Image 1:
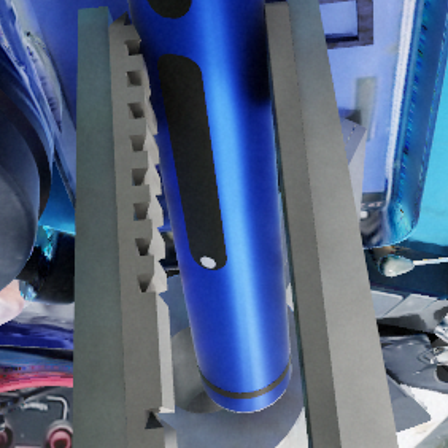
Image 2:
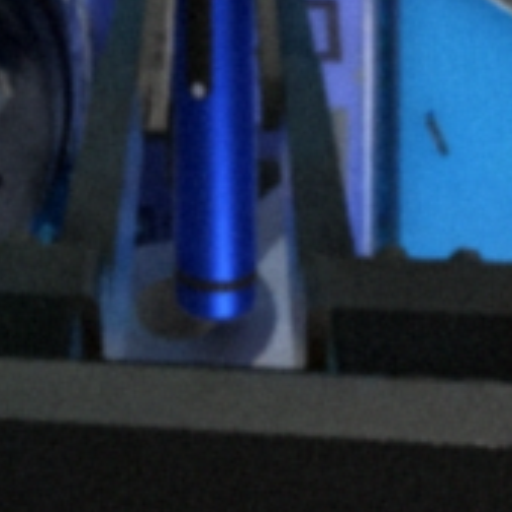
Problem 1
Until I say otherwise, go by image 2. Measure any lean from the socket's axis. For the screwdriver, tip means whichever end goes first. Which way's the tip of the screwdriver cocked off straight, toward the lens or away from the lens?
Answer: Toward

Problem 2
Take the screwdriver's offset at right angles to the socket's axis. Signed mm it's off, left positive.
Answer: -8 mm

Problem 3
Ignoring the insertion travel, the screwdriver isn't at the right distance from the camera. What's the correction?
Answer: Move it farther from the camera.

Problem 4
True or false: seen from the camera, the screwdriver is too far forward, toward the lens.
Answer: True
